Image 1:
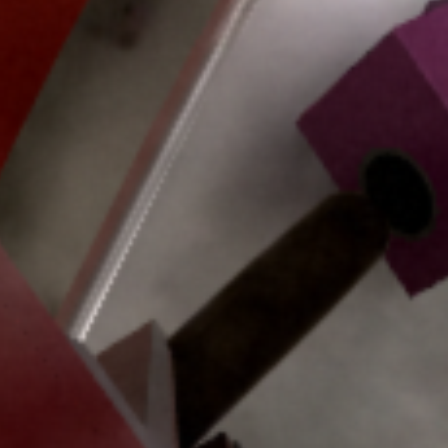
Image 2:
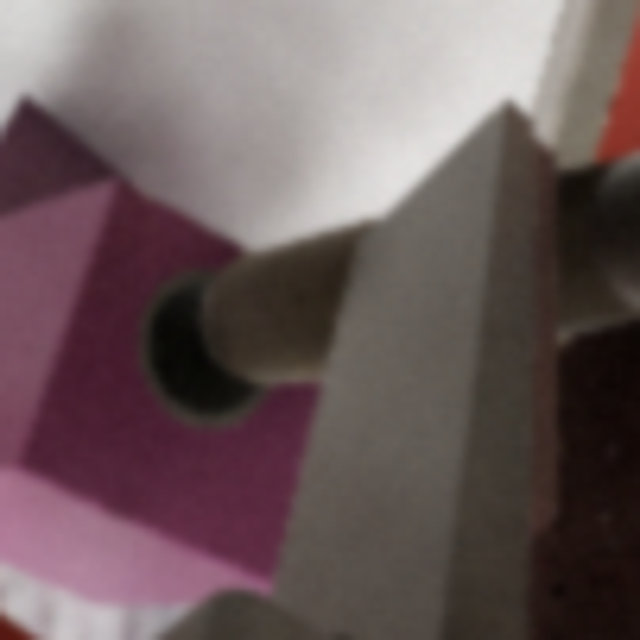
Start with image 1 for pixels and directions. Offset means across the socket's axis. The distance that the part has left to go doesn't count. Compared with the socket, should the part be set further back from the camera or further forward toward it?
Further forward
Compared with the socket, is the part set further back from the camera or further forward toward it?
Further back
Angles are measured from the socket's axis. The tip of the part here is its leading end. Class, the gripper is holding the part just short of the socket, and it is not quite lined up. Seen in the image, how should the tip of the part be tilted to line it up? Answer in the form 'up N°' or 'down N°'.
down 9°
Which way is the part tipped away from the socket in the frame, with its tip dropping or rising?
rising
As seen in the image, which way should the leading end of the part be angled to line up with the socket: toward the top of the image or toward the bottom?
bottom
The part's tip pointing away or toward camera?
away
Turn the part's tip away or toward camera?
toward
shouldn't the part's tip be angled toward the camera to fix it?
yes
